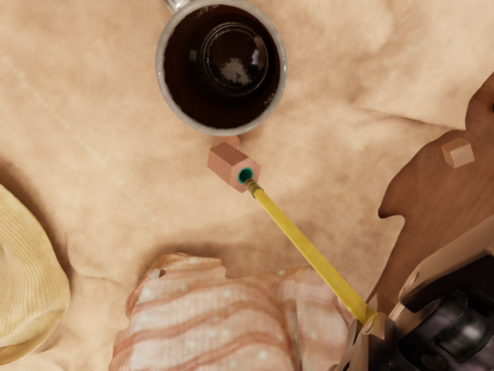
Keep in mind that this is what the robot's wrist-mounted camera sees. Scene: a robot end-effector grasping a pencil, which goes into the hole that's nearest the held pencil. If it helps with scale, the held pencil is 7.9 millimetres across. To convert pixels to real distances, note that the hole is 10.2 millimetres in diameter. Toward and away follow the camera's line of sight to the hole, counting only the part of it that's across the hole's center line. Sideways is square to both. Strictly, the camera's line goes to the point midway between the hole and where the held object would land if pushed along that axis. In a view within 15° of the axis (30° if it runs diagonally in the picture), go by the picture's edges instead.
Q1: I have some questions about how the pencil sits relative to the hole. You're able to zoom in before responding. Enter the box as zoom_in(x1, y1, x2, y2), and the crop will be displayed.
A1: zoom_in(200, 130, 300, 230)
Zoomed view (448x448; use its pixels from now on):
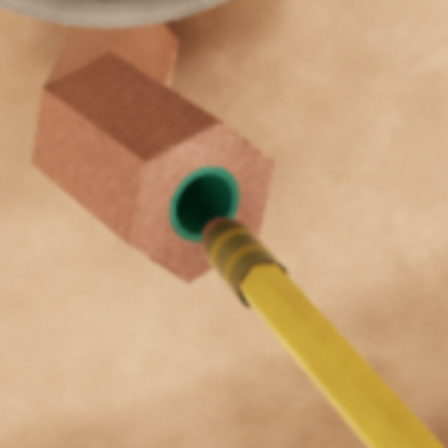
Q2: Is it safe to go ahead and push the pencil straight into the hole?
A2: Not yet. Tilt the pencil's tail end 7° toward the top of the picture and 6° to the far side, pivoting on its leading end. Move the pencil 2.3 mm toward the top of the picture and 2.3 mm to the far side. Then slide it straight in.
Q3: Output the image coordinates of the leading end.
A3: (217, 233)
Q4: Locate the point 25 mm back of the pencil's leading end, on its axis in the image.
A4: (284, 309)
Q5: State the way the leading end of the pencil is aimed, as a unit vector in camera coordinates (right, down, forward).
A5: [-0.36, -0.43, 0.83]
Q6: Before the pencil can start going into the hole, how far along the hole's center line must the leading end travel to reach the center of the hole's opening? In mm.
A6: 9.8 mm
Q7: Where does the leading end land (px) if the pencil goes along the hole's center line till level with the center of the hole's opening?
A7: (186, 209)
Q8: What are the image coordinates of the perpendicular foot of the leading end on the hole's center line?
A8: (236, 227)
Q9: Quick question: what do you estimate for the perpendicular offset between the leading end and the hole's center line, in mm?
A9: 3.2
